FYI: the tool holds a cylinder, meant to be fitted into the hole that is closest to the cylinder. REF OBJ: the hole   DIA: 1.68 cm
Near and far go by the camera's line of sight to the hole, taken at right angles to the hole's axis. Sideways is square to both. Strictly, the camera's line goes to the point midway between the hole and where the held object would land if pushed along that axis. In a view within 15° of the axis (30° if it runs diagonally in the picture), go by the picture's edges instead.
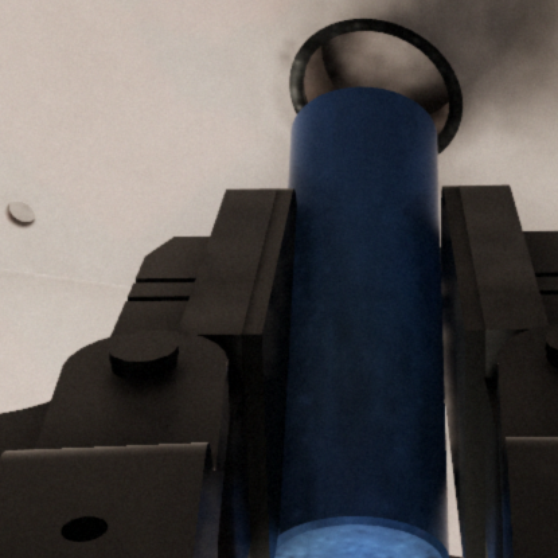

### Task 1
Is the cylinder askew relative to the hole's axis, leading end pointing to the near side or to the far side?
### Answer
Near side

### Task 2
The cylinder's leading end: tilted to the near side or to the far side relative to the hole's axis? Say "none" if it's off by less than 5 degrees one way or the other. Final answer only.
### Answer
Near side

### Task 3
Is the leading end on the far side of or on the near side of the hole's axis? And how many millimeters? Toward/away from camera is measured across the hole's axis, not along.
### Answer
1.6 mm to the far side

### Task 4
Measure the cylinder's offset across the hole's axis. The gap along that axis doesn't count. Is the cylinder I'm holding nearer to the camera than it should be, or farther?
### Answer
It's farther than it should be.

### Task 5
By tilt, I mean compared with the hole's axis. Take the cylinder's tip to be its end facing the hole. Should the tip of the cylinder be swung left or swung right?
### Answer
It should be swung right.

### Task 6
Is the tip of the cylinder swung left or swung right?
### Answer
It's swung left.
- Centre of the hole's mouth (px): (375, 96)
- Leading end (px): (364, 132)
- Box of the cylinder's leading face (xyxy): [291, 83, 437, 177]
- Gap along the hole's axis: 4.7 mm
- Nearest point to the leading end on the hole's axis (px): (364, 119)
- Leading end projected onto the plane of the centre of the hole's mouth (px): (374, 108)
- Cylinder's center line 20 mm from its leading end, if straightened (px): (315, 242)
